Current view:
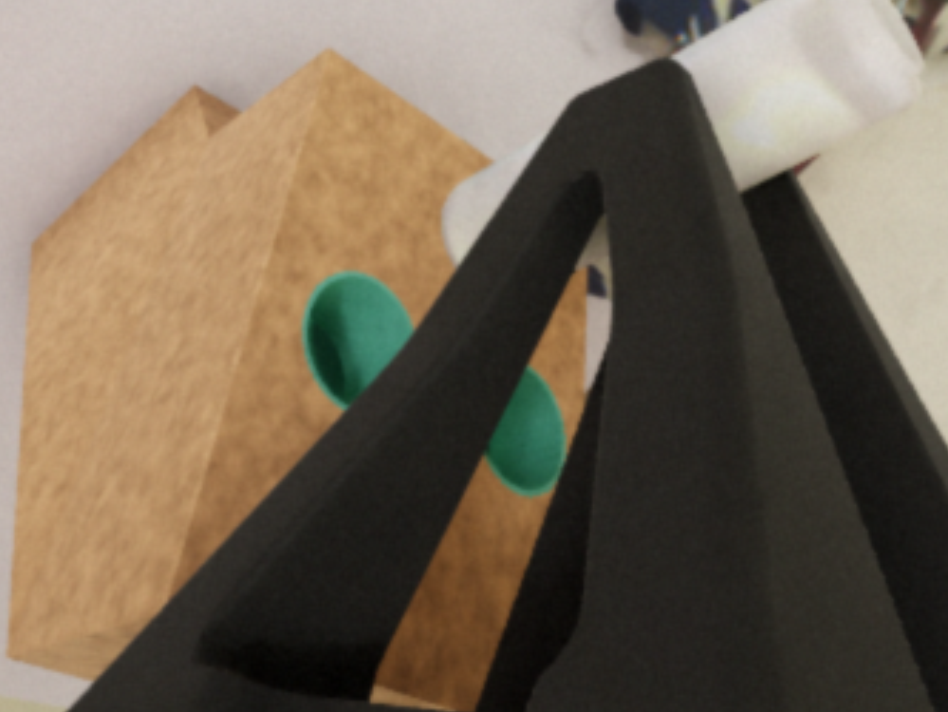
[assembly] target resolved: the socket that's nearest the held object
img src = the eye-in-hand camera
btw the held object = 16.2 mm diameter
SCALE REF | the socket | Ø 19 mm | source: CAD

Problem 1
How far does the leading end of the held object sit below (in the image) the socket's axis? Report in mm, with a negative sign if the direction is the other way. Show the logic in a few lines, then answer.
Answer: Leading end at (476, 247), socket at (362, 341)
Gap along the axis ≈ 26.8 mm
Pushed straight in, it lands at (347, 313)
Its miss has a component of 32.4 px toward the top of the picture
Scale that way ≈ 7.15 px/mm
Offset = 32.4 / 7.15 = 4.5 mm
So: -4.5
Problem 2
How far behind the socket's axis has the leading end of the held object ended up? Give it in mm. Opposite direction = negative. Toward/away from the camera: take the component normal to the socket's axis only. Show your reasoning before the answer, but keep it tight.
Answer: Leading end at (476, 247), socket at (362, 341)
Gap along the axis ≈ 26.8 mm
Pushed straight in, it lands at (347, 313)
Its miss has a component of 2.8 px toward the viewer
Scale that way ≈ 5.37 px/mm
Offset = 2.8 / 5.37 = 0.5 mm
So: -0.5
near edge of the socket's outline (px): (314, 366)
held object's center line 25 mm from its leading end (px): (628, 165)
